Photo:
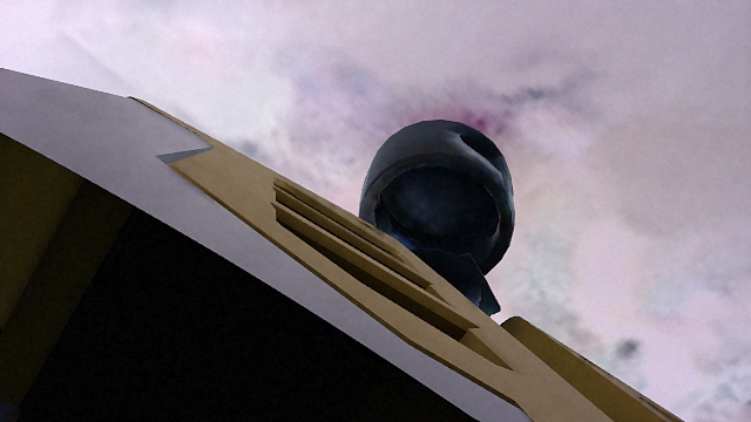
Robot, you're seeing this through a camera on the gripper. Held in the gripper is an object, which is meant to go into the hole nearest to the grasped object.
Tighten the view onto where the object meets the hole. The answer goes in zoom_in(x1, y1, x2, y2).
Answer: zoom_in(260, 80, 590, 410)
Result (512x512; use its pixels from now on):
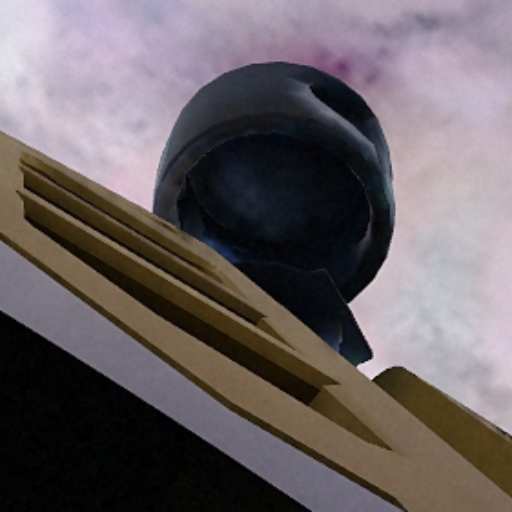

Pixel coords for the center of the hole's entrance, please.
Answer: (271, 227)

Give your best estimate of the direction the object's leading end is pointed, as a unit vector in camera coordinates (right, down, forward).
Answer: [0.16, -0.54, 0.82]

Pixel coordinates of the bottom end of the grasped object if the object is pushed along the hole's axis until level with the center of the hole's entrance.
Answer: (263, 324)

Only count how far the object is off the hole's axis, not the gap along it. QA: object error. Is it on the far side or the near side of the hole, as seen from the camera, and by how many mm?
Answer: Far side, 8 mm

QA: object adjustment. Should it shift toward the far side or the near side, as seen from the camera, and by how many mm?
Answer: Near side, 8 mm

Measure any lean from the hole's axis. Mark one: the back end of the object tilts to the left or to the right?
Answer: left

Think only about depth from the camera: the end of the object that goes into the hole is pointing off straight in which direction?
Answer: Toward the camera

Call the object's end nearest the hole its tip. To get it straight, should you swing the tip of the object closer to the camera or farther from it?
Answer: farther

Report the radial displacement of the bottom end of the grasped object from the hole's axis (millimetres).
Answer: 8 mm
